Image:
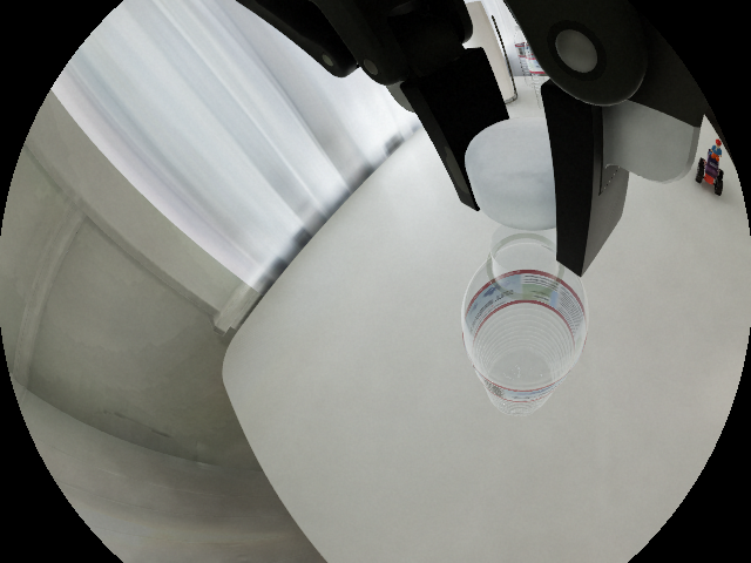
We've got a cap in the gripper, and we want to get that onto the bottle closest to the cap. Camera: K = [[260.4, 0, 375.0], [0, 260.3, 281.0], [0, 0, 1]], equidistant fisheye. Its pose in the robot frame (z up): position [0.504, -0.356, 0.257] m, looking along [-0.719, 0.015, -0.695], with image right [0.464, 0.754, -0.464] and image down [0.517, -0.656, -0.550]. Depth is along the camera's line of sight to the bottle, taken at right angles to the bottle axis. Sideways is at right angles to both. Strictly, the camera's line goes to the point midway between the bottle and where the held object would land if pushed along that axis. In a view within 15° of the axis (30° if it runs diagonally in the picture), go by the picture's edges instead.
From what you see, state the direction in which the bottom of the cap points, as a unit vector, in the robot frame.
[-0.02, 0.06, -1.00]
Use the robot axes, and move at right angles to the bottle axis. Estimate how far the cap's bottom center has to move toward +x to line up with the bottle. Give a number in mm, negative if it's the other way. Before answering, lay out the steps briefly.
Move to the right ≈ -3.5 mm, along [0.79, 0.61, 0.00]
Move further from the camera ≈ 3.5 mm, along [-0.61, 0.79, 0.00]
x: -3.5 × 0.79 + 3.5 × -0.61 = -4.9 mm
Final answer: -4.9
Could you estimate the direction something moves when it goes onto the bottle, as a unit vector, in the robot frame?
[0.00, 0.00, -1.00]
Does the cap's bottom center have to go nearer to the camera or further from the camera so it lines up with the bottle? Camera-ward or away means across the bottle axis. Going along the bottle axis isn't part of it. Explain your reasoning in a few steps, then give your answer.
Bottom at (531, 185), bottle at (524, 243)
Gap along the axis ≈ 24.0 mm
Pushed straight on, it lands at (535, 251)
Its miss has a component of 8.9 px nearer to the camera
Scale that way ≈ 2.55 px/mm
Offset = 8.9 / 2.55 = 3.5 mm
Final answer: further
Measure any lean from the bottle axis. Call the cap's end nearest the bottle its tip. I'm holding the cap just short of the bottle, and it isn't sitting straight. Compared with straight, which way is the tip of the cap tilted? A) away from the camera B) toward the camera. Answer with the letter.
A
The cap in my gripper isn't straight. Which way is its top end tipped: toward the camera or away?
Toward the camera.
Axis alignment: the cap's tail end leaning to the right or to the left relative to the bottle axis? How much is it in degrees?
1° left
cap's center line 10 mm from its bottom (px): (526, 149)
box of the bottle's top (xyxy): [489, 217, 559, 273]
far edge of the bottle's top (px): (523, 217)
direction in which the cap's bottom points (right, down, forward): [0.50, 0.49, 0.71]
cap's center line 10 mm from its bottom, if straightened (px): (526, 148)
